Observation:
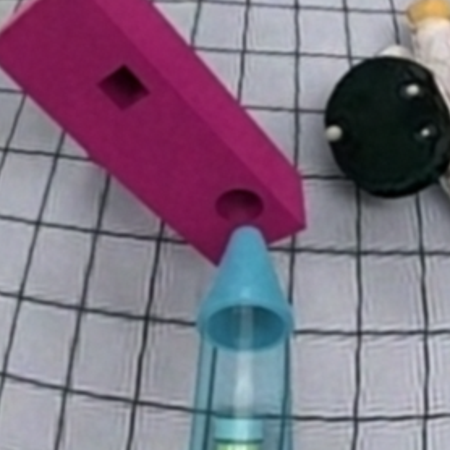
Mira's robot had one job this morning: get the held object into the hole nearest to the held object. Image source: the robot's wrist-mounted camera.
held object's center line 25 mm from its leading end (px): (246, 282)
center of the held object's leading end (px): (246, 235)
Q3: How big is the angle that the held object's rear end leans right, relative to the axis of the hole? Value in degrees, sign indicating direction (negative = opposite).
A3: 0
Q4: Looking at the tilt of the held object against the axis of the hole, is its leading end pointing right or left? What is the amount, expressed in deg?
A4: 0°
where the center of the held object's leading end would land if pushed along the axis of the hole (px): (247, 201)
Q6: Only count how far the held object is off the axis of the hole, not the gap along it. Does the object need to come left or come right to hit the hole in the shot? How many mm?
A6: Left, 3.3 mm
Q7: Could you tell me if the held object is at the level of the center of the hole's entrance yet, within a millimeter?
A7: no
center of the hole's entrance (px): (239, 206)
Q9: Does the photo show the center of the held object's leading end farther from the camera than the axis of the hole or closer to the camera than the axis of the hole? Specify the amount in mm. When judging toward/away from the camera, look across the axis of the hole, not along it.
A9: 3.5 mm closer
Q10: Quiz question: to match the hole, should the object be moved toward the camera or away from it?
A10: Away from it
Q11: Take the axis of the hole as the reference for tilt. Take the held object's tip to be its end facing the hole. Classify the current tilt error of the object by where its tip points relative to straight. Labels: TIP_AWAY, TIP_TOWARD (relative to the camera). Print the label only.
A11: TIP_AWAY
